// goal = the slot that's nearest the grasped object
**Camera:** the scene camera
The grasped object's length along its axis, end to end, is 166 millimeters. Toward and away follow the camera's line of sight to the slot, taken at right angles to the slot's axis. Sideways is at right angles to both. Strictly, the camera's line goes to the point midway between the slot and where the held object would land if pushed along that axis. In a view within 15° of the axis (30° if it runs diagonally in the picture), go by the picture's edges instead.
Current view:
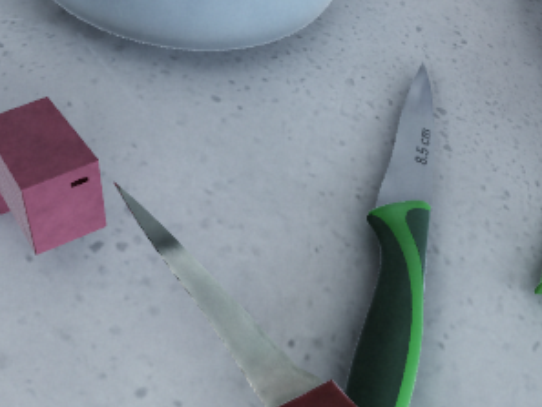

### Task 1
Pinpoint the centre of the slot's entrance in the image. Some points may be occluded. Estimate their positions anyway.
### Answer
x=79, y=181
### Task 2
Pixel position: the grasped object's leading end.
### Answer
x=114, y=182
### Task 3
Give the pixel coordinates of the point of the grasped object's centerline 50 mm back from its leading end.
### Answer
x=216, y=304
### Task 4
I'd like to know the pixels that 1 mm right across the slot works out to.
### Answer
3.7
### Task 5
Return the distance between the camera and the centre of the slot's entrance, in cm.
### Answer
17.8 cm
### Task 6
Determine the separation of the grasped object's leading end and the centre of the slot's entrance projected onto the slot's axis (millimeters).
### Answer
7 mm
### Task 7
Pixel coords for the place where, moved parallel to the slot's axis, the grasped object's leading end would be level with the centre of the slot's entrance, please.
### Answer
x=102, y=167
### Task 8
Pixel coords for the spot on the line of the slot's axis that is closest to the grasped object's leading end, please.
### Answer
x=90, y=197
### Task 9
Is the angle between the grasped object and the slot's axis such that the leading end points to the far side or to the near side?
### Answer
far side
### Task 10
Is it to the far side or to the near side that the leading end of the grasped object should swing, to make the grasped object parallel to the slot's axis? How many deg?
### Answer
near side, 5°
